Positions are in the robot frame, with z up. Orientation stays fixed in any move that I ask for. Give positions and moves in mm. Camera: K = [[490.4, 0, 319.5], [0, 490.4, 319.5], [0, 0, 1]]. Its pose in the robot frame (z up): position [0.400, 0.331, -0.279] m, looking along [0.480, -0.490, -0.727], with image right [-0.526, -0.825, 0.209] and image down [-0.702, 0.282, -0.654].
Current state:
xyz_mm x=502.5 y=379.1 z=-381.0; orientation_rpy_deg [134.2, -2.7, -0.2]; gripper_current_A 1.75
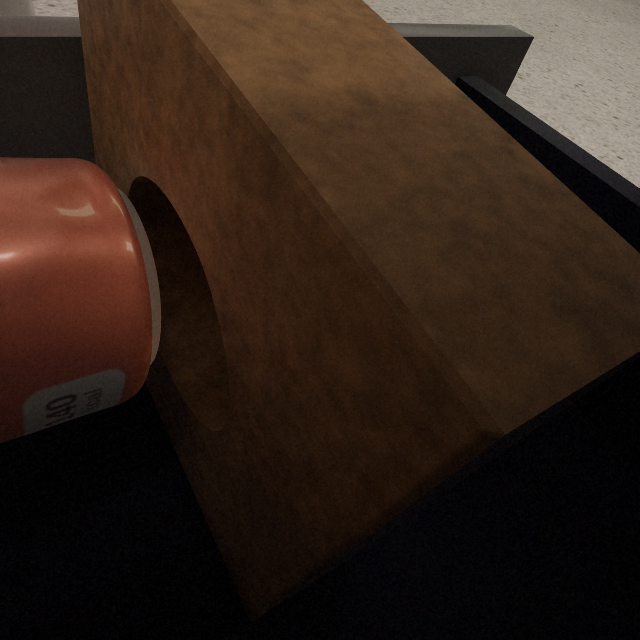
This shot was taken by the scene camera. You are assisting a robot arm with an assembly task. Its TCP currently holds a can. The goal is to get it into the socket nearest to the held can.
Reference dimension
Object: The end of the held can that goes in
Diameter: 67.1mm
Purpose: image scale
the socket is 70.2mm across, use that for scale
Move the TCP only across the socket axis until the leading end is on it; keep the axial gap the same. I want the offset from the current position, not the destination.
x=-15.7 y=0.0 z=1.6
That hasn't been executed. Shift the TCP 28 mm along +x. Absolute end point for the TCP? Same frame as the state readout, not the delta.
x=530.5 y=379.1 z=-381.0
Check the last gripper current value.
1.75 A
